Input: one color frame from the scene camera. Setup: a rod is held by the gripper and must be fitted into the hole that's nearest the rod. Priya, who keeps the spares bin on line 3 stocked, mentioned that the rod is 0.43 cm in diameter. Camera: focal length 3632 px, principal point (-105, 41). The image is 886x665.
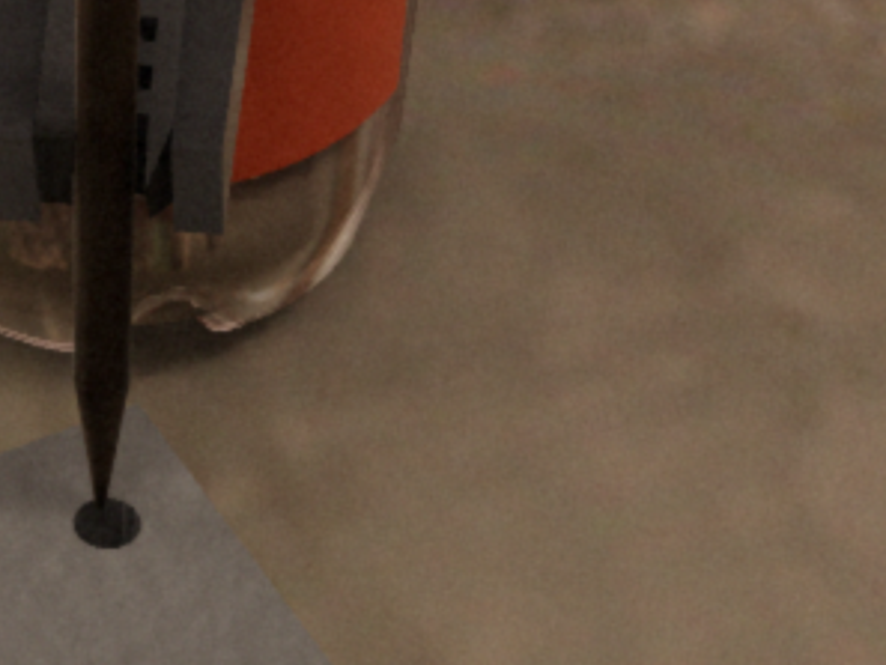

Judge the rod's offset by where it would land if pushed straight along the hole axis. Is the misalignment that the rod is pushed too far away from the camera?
Yes

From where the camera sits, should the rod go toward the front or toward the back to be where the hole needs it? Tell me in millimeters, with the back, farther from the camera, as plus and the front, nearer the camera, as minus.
-2 mm

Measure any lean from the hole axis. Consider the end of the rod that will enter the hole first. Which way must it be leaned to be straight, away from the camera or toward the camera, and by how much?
Toward the camera, 5°

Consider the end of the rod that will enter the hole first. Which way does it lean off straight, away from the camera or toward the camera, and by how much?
Away from the camera, 5°
